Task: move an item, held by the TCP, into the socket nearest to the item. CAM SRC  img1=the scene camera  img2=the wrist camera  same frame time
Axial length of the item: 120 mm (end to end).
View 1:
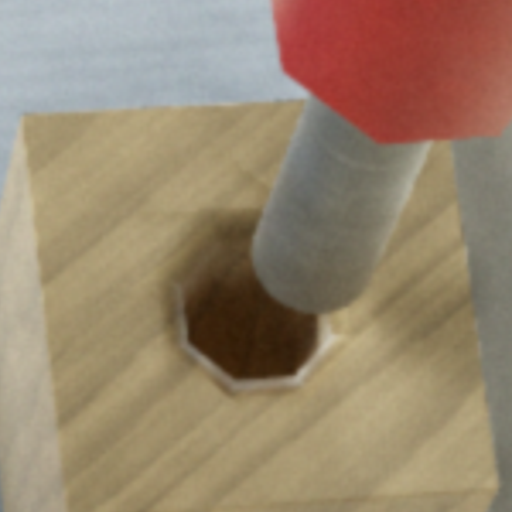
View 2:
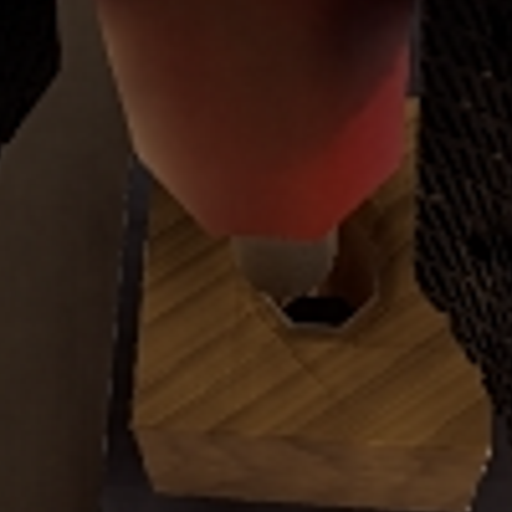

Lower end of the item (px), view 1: (312, 259)
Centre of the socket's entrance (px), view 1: (260, 300)
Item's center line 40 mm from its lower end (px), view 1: (414, 12)
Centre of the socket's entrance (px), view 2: (319, 261)
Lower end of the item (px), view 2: (285, 249)
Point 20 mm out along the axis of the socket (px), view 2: (321, 198)
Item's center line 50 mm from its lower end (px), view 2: (267, 68)
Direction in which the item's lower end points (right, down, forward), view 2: [0.05, 0.42, 0.91]
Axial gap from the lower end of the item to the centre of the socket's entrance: 0.0057 m
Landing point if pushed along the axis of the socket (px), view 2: (285, 266)
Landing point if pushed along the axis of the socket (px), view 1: (300, 289)

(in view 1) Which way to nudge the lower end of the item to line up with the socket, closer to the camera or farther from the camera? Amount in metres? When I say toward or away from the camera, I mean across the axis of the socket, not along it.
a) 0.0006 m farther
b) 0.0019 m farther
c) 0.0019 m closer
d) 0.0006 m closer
c

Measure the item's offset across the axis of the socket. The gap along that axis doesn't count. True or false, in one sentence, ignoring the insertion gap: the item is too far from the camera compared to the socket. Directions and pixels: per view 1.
True, it is too far from the camera.

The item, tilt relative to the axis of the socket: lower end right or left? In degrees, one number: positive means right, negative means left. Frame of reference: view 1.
0

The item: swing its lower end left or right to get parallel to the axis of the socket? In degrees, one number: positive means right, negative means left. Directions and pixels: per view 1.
0

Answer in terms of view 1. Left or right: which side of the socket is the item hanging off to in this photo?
right

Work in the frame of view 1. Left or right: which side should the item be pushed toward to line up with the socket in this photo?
left
